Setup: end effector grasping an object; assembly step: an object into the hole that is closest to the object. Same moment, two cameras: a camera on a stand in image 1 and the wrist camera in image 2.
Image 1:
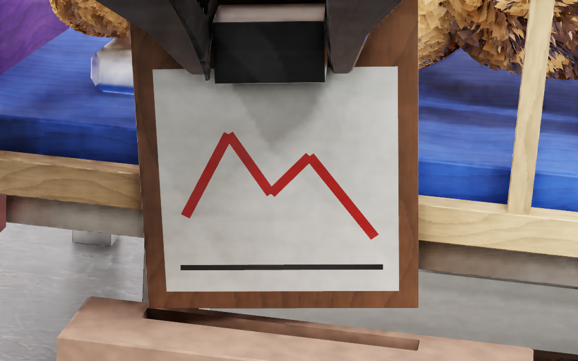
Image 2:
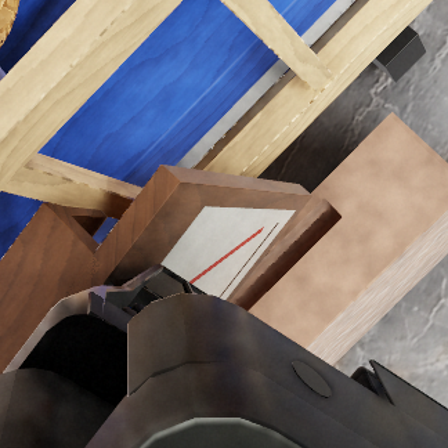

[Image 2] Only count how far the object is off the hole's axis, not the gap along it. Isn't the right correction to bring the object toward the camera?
Yes
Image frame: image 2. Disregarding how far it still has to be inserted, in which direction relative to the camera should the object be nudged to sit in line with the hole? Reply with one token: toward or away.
toward
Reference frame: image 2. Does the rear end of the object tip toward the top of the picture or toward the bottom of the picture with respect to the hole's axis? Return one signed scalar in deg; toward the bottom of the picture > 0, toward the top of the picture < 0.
6.4
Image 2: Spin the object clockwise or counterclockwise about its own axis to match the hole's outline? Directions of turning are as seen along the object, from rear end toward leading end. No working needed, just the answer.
clockwise
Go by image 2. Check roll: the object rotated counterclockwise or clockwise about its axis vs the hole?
counterclockwise
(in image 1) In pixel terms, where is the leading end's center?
(283, 304)
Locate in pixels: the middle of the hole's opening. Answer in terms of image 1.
(279, 328)
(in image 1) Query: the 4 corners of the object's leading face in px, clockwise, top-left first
(152, 300), (417, 300), (417, 308), (149, 309)
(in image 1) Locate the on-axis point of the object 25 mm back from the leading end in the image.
(280, 215)
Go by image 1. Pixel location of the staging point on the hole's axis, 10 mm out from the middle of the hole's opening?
(282, 293)
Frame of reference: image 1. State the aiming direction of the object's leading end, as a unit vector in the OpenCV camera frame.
[0.03, 0.93, 0.36]
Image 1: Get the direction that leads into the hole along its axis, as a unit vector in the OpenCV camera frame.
[-0.06, 0.95, 0.30]
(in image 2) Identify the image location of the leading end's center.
(226, 291)
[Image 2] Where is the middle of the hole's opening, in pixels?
(239, 300)
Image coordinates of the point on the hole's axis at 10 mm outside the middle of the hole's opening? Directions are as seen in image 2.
(226, 299)
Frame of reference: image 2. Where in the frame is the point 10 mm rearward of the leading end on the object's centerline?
(211, 294)
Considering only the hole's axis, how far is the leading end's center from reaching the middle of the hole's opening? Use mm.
6 mm
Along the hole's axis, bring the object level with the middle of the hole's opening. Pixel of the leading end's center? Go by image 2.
(233, 292)
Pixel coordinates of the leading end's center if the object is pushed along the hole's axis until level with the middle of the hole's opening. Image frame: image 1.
(282, 324)
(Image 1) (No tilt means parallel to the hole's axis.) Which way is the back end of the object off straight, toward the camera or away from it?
Toward the camera, by 3.7°.
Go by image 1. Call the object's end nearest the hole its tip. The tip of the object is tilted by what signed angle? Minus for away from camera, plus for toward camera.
-3.7°
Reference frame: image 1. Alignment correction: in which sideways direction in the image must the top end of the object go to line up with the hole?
Right
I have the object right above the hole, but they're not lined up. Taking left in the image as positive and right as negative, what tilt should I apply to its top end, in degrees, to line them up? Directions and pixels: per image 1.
-5.2°
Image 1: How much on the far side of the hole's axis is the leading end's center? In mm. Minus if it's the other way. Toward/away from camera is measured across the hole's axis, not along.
3
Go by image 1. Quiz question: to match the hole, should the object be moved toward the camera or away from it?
Toward it
